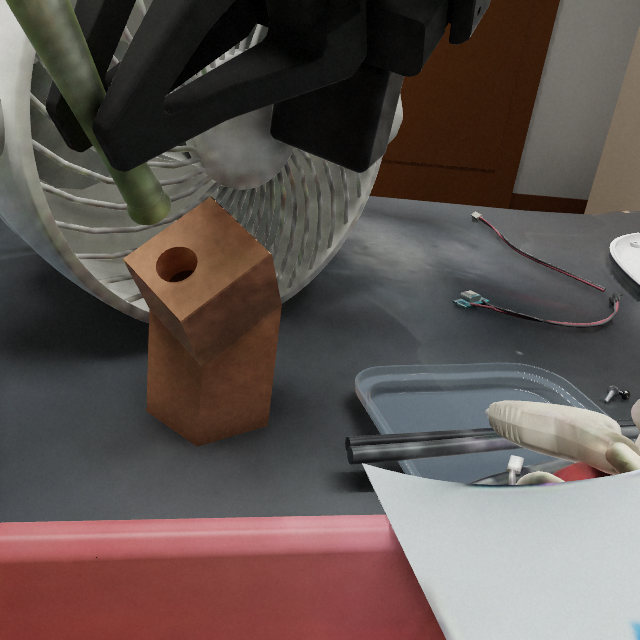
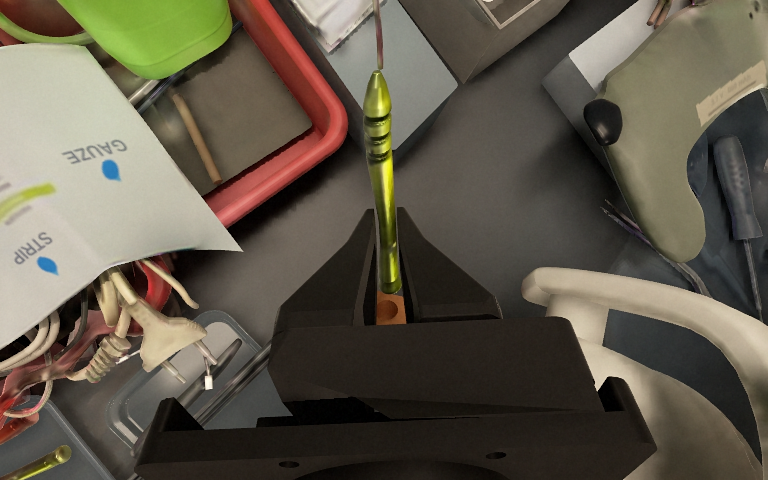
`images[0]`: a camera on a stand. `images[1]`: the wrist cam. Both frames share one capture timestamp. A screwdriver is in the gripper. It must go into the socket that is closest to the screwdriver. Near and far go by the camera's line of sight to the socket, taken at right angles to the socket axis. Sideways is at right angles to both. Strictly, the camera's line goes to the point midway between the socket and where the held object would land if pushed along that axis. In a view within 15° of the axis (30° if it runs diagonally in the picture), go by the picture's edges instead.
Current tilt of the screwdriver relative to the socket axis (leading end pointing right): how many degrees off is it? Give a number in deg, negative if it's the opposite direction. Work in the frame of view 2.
0
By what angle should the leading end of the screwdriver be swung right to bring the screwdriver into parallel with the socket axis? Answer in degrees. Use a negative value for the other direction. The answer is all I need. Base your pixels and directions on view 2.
0
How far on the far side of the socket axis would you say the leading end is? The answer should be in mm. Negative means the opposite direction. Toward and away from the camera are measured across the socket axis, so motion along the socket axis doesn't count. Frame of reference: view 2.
-1.7
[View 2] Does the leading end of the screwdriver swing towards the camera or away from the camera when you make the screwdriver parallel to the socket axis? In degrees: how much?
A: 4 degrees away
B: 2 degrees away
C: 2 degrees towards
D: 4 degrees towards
A
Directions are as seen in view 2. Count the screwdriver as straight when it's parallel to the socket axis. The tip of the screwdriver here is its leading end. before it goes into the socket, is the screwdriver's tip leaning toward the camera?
yes
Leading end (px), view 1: (152, 210)
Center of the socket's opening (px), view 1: (176, 264)
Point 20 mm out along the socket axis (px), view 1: (159, 222)
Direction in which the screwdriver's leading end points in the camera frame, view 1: [0.07, 0.40, 0.91]
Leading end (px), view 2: (390, 286)
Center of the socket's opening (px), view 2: (386, 309)
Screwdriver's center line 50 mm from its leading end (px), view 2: (382, 201)
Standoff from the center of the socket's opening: 21.7 mm
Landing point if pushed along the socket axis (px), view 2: (391, 312)
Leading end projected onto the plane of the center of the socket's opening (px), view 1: (171, 256)
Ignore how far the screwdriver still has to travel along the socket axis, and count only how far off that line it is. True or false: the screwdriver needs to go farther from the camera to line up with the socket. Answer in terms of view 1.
False
